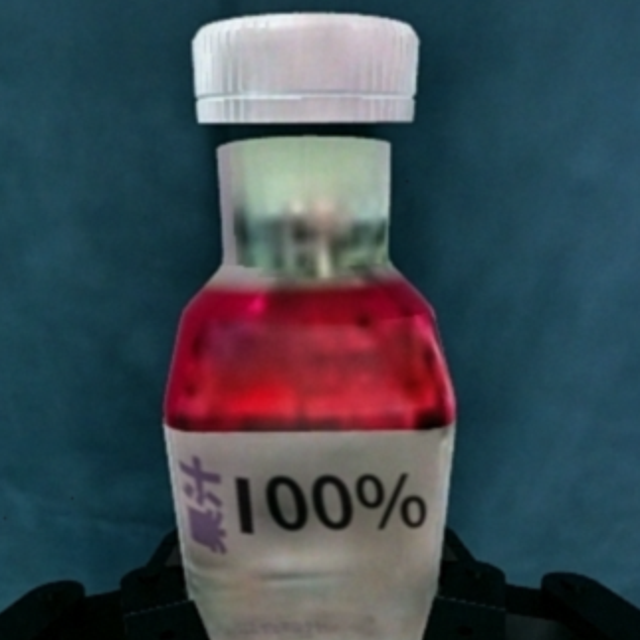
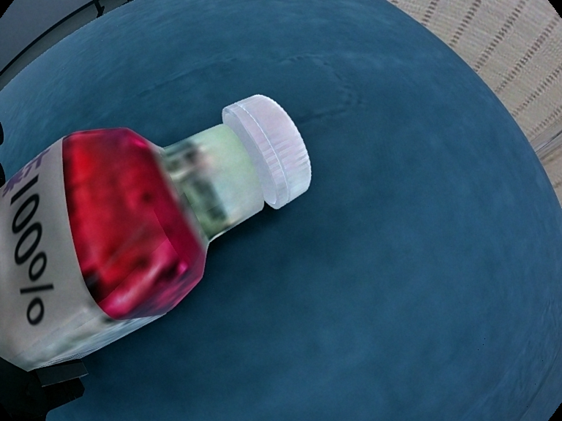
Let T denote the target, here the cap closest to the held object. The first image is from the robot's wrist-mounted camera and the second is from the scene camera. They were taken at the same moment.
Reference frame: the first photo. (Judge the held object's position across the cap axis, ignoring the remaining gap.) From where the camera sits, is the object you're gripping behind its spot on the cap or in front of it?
Behind

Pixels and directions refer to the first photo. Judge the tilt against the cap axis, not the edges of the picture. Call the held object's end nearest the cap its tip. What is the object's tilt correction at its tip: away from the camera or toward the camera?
The tip needs 7° toward the camera.

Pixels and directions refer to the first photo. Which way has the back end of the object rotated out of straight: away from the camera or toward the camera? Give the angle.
Toward the camera, 7°

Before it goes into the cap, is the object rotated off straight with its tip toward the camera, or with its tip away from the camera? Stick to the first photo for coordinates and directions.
It's rotated with its tip away from the camera.
